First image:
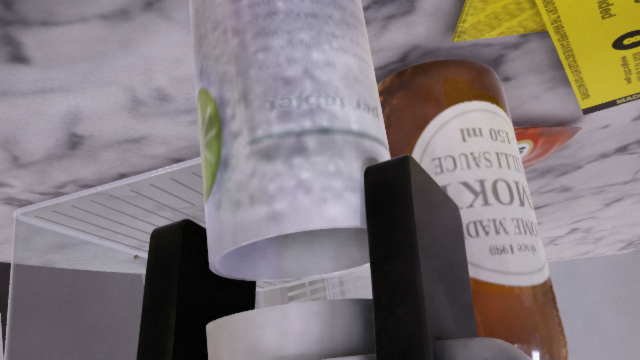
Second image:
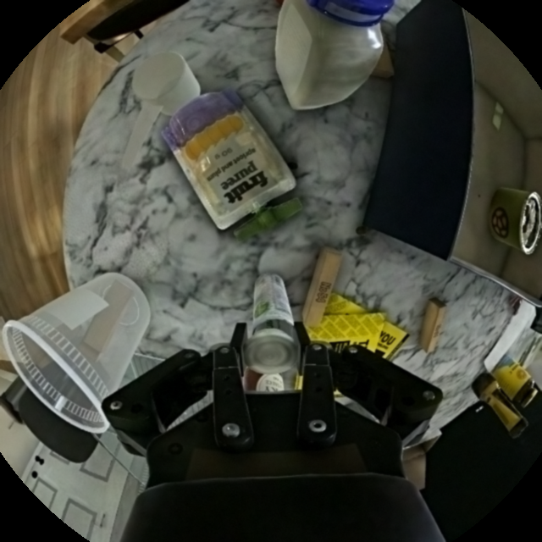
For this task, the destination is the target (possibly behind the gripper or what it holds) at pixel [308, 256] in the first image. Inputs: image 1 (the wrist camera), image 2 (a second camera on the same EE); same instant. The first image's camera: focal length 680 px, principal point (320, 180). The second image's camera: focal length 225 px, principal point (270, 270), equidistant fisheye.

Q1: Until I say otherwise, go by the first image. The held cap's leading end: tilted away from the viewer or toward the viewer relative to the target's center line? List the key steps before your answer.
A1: If it were straight, the held cap would be seen about 81° from end-on
It's seen about 82° from end-on
Its rear end leans 82 - 81 = 1° away from the viewer, so its leading end points toward the viewer
Final answer: toward

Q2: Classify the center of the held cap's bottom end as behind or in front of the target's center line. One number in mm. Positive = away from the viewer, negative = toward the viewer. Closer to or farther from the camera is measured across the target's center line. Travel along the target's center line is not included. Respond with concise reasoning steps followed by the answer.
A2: The first image: leading end at (298, 316), target at (308, 256)
The second image: leading end at (270, 345), target at (274, 336)
Let g be the gap along the axis, d the offset away from the first image's camera, and s the offset to the right in the first image
s ≈ -2.6 mm
In the first image it looks 8.8 mm out along the axis: 0.97 g + 0.24 d = 8.8
In the second image it looks -3.4 mm across the axis (right is positive): -0.55 d + 0.83 s = -3.4
Solving: g = 8.5 mm, d = 2.3 mm
Final answer: +2.3

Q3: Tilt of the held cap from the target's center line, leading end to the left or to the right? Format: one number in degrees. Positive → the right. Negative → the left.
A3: 0

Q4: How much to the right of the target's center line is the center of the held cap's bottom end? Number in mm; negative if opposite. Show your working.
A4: Leading end at (298, 316), target at (308, 256)
Gap along the axis ≈ 8.5 mm
Pushed straight in, it lands at (291, 261)
Its miss has a component of 17.2 px to the left
Scale that way ≈ 6.56 px/mm
Offset = 17.2 / 6.56 = 2.6 mm
Final answer: -2.6
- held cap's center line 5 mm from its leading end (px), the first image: (302, 350)
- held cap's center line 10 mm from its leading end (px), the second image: (270, 355)
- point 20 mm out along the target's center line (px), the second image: (276, 355)
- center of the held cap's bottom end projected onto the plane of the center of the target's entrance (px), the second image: (269, 337)

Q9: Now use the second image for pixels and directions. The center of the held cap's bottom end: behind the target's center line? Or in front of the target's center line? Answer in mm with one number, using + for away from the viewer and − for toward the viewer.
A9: +0.5

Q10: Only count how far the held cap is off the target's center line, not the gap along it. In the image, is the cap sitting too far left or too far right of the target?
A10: Left

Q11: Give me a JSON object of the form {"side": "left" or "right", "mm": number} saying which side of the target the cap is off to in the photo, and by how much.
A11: {"side": "left", "mm": 3.4}
